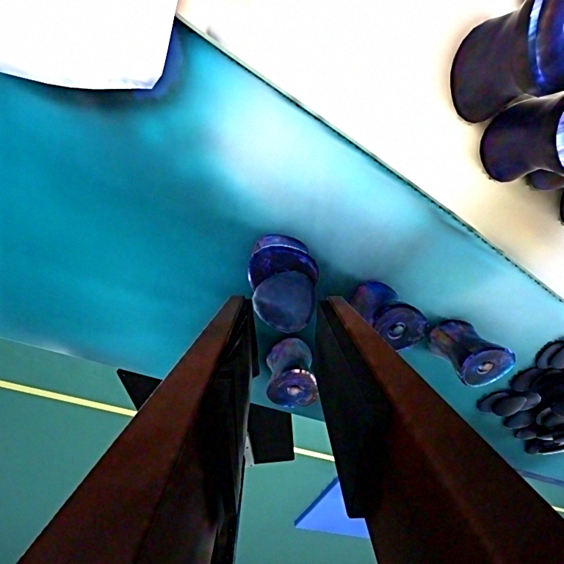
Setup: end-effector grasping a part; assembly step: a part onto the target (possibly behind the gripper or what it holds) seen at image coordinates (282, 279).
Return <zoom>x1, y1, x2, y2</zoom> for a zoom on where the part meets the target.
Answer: <zoom>200, 210, 380, 390</zoom>
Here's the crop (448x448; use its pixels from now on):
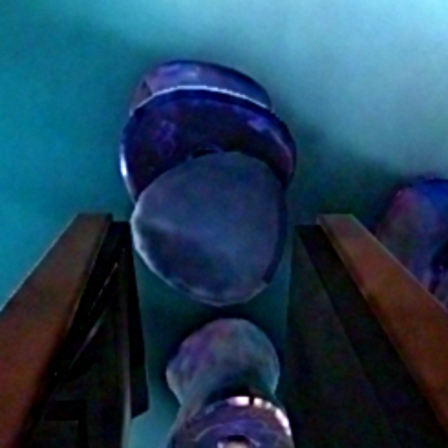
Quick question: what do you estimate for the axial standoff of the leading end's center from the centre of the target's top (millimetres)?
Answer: 3 mm
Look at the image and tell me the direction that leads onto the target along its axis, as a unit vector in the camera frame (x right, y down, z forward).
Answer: [-0.05, -0.39, 0.92]
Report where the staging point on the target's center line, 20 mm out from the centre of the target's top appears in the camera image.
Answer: (216, 256)
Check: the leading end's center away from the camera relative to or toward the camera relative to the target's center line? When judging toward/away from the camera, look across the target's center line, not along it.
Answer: Away
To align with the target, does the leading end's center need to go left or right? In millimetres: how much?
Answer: 0 mm
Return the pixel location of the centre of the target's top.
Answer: (205, 173)
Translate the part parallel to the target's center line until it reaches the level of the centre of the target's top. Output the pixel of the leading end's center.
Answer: (212, 215)
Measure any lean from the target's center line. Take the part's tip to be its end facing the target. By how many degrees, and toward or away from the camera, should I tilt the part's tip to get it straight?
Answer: 16 degrees, toward the camera.
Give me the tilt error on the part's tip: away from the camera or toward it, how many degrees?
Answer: Away from the camera, 16°
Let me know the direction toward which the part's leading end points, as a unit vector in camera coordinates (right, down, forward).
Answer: [-0.03, -0.12, 0.99]
